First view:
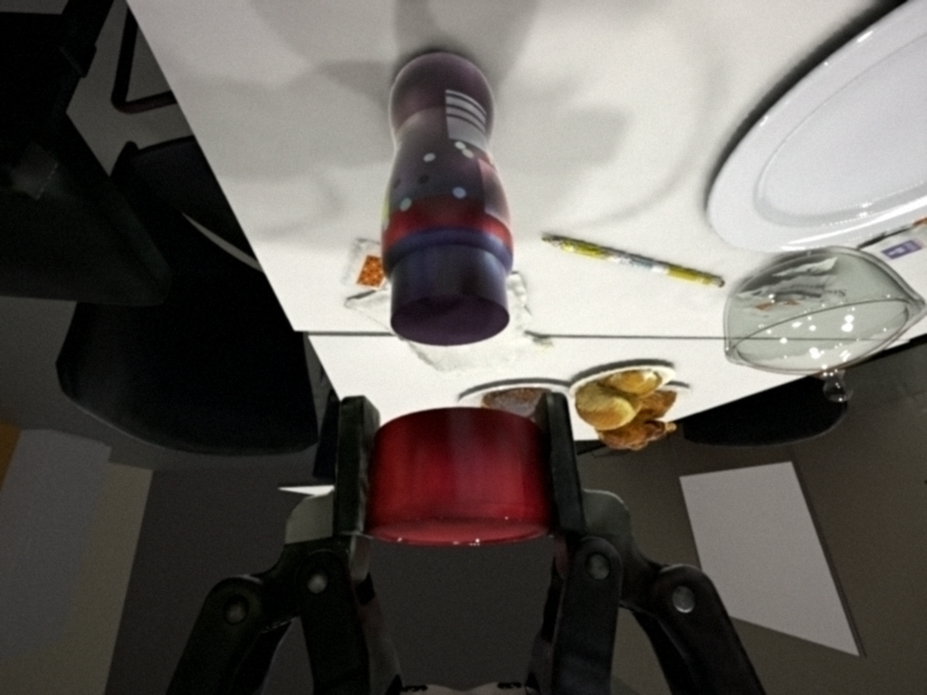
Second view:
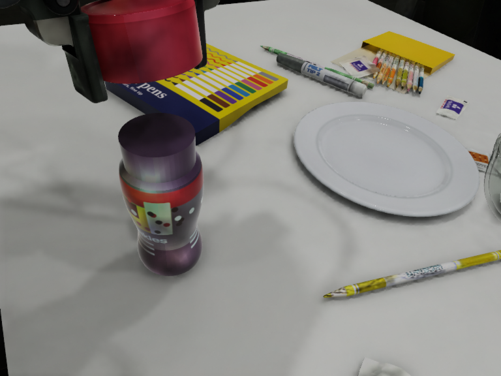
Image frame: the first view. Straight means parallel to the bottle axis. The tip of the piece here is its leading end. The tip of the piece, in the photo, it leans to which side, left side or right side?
right

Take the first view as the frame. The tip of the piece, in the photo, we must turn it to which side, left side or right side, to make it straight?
left

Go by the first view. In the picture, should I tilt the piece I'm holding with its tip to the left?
Yes

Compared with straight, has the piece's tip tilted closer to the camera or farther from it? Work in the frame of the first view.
Farther from the camera.
